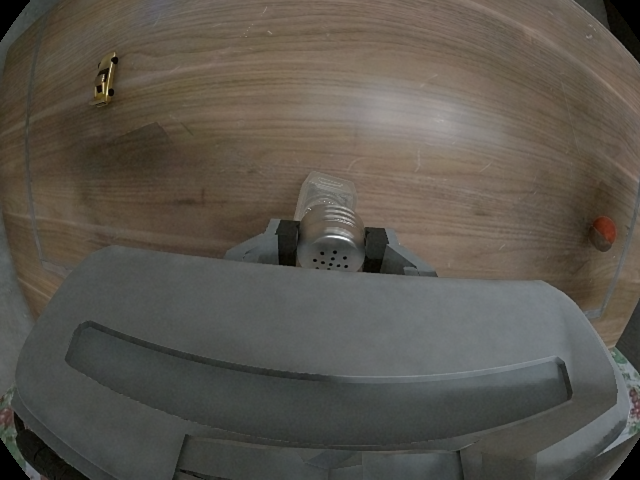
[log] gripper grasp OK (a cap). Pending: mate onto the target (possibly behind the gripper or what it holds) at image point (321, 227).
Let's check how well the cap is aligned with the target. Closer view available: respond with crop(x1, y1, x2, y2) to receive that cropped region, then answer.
crop(260, 150, 400, 290)
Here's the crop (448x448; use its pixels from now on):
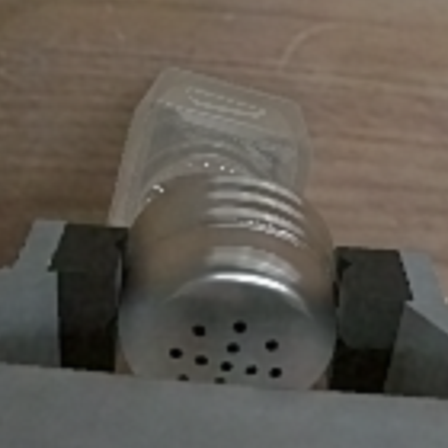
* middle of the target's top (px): [198, 247]
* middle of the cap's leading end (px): [229, 261]
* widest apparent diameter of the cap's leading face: 209 px
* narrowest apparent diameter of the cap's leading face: 162 px
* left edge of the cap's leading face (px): [125, 252]
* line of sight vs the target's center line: 17°
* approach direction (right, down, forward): [0.06, -0.33, 0.94]
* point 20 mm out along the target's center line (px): [191, 286]
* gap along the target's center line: 9.3 mm
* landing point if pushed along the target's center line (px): [230, 244]
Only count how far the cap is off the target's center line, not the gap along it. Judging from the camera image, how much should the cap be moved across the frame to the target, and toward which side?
5.3 mm toward the left
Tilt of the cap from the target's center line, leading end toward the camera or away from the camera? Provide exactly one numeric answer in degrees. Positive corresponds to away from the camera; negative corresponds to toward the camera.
-22
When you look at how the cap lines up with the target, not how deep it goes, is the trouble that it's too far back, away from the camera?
No
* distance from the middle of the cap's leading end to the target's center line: 5.4 mm
